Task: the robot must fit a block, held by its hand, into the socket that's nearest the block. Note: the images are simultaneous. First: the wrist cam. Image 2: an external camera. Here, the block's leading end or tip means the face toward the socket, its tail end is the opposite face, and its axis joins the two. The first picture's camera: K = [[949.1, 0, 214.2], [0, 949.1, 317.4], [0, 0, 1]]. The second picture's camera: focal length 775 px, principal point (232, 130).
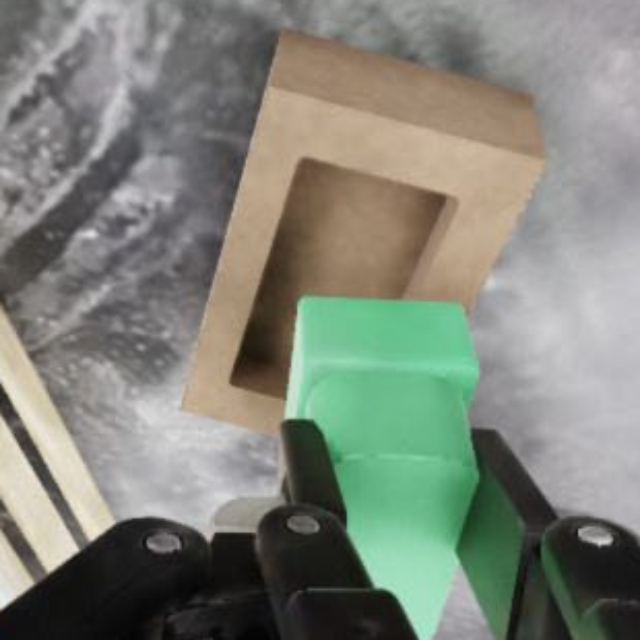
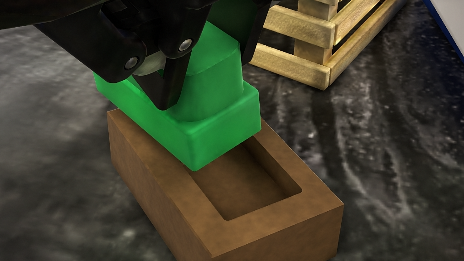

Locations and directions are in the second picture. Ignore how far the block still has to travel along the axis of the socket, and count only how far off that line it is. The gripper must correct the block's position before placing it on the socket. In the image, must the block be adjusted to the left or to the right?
To the right

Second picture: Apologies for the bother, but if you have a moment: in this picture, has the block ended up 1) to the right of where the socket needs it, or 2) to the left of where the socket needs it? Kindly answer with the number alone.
2

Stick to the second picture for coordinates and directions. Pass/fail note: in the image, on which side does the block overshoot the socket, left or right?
Left

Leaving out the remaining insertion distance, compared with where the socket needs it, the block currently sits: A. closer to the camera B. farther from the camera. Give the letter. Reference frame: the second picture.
B

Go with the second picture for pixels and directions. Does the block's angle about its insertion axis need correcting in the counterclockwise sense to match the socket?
No.

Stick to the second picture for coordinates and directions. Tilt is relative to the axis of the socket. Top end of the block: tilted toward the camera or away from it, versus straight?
Toward

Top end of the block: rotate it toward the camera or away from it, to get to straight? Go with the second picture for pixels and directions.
Away

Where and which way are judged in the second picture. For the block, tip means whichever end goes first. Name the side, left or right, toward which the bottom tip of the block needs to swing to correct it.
left

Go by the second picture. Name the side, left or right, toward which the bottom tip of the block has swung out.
right

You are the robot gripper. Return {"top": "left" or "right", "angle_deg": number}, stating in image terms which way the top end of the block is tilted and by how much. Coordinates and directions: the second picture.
{"top": "left", "angle_deg": 6}
